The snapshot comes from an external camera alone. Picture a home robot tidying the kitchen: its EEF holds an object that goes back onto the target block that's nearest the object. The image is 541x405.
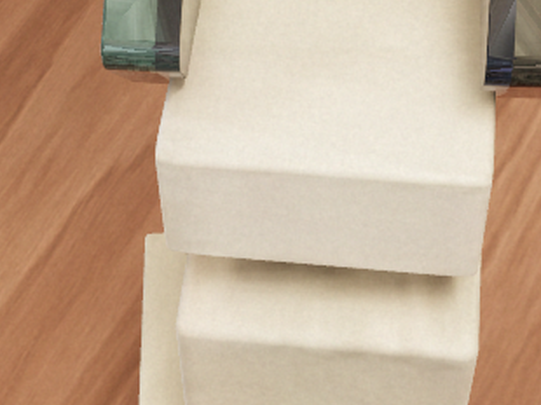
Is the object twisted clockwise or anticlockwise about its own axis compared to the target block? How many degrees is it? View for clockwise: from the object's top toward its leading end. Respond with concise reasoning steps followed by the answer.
Across its leading end, its midline runs from (185, 139) to (483, 160)
Matched to the target block, that would run from (185, 140) to (483, 158)
So it's rolled about 1° clockwise
So: 1° clockwise
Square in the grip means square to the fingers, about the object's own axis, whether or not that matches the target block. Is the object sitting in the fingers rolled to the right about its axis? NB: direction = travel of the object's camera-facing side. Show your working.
Across its leading end, its midline runs from (185, 139) to (483, 160)
Square in the fingers, that would run from (185, 142) to (483, 156)
So it's rolled about 2° to the left
So: No
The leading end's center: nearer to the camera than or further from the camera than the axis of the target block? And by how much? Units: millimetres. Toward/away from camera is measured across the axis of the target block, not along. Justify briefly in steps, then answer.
Leading end at (331, 149), target block at (335, 215)
Gap along the axis ≈ 6.0 mm
Pushed straight on, it lands at (331, 185)
Its miss has a component of 29.8 px further from the camera
Scale that way ≈ 7.78 px/mm
Offset = 29.8 / 7.78 = 3.8 mm
So: 3.8 mm further
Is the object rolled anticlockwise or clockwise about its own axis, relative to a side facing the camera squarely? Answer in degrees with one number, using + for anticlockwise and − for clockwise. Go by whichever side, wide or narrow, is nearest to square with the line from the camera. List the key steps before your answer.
Across its leading end, its midline runs from (185, 139) to (483, 160)
Square to the camera, that would run from (184, 147) to (483, 151)
So it's rolled about 4° clockwise
So: -4
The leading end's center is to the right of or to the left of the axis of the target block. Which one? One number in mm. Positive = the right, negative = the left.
-0.4
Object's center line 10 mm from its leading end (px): (332, 83)
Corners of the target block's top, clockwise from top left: (211, 93), (485, 108), (480, 356), (171, 331)
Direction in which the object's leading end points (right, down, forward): [0.09, 0.61, 0.79]
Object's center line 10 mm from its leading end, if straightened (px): (332, 84)
